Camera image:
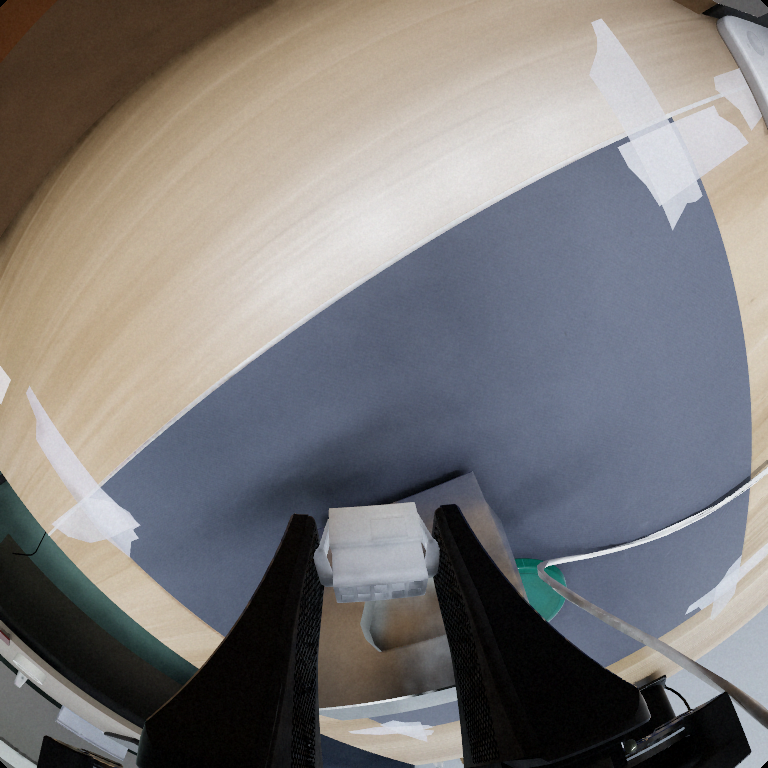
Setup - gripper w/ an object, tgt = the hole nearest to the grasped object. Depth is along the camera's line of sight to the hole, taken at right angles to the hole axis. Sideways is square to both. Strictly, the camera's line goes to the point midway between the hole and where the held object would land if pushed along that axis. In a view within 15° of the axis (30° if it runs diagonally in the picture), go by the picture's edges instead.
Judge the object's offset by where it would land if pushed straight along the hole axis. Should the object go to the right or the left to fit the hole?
It should go to the left.
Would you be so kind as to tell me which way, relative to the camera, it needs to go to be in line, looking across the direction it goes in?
Away from the camera
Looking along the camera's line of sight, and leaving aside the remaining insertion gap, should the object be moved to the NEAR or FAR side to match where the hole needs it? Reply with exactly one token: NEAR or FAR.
FAR
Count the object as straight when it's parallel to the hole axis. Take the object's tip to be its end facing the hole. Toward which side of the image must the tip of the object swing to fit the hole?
Right
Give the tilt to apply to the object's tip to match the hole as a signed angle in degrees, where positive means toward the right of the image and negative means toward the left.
+19.2°
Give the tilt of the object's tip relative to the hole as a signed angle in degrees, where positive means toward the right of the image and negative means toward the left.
-19.2°
